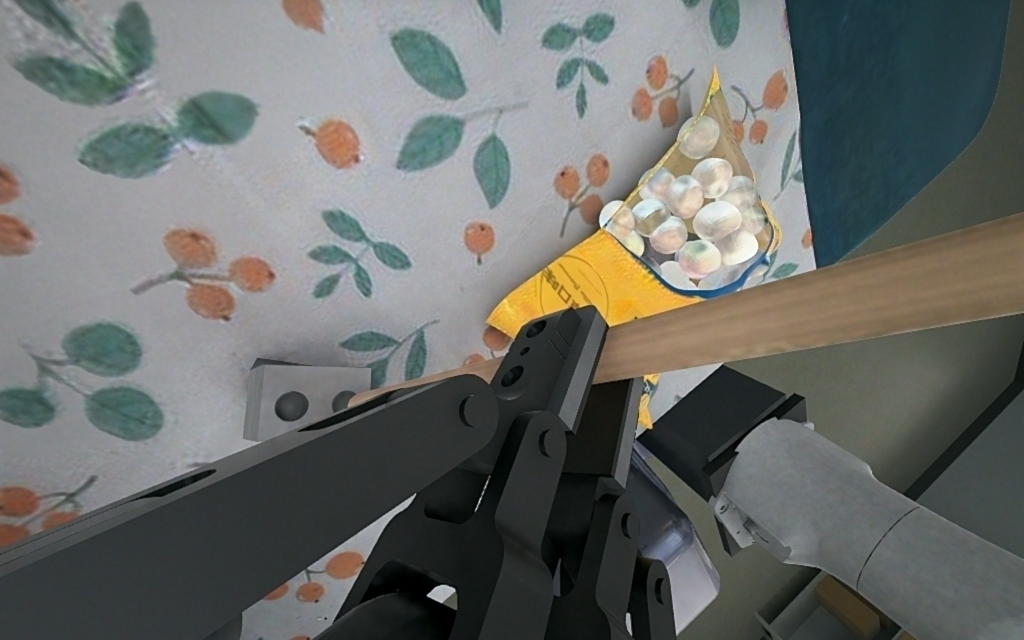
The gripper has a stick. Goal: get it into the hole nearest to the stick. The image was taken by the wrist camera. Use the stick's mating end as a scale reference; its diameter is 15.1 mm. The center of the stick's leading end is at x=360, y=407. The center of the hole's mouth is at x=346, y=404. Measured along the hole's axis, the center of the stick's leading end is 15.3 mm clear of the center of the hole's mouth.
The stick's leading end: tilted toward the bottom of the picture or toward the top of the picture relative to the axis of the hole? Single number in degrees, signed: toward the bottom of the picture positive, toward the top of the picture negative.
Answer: 4

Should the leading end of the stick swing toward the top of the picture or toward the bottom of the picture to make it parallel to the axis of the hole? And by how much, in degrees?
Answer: Up, 4°

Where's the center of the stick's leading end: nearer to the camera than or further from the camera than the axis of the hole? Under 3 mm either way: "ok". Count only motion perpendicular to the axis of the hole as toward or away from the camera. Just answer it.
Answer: ok

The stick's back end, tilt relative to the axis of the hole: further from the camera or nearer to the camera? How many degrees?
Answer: Further, 2°
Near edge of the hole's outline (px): x=331, y=404
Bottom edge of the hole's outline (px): x=345, y=418
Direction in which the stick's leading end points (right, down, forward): [-0.72, 0.25, 0.65]
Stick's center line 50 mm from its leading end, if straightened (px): x=406, y=405
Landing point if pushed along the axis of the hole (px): x=349, y=407
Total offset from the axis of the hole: 3 mm
